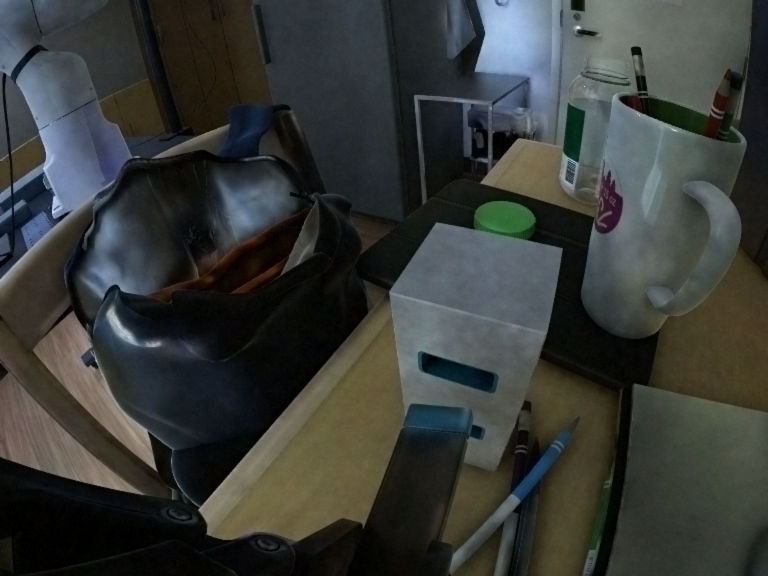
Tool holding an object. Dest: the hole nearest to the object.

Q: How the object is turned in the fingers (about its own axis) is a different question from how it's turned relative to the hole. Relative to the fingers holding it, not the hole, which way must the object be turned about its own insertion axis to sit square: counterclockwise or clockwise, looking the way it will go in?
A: Clockwise

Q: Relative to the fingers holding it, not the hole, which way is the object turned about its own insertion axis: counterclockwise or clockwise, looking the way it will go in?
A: Counterclockwise

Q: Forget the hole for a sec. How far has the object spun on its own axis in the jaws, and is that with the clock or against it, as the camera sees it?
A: 12 degrees against the clock

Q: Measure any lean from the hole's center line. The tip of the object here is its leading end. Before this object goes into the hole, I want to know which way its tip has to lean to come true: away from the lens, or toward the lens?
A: Toward the lens

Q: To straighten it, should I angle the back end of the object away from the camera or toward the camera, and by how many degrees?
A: Away from the camera, 3 degrees

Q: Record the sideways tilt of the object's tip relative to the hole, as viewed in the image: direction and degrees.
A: Left, 7°

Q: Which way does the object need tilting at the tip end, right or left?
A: Right

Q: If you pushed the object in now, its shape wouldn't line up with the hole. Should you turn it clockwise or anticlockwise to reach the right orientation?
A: Turn it clockwise.

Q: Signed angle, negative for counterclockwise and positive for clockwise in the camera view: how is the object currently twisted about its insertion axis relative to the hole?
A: -13°

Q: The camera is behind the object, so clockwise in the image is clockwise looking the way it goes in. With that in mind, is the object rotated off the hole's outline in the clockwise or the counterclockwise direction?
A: It's rotated off in the counterclockwise direction.
